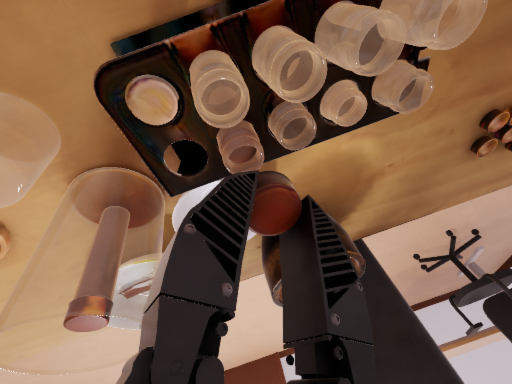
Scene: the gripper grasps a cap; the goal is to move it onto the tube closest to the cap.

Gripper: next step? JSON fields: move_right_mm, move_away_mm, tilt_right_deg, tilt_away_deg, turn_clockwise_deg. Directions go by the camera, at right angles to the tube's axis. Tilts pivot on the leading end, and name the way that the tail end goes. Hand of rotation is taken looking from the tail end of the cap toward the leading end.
{"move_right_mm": -4.2, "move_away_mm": -1.7, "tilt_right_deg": 0, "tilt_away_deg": 15, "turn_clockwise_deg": 0}
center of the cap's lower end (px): (266, 197)
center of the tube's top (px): (245, 161)
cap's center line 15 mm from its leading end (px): (272, 211)
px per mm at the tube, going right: 1.6
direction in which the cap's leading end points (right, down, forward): [-0.16, -0.45, 0.88]
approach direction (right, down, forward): [-0.23, -0.64, 0.73]
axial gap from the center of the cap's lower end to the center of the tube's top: 35.7 mm
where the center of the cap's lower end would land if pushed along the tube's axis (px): (251, 160)
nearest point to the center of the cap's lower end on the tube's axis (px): (258, 197)
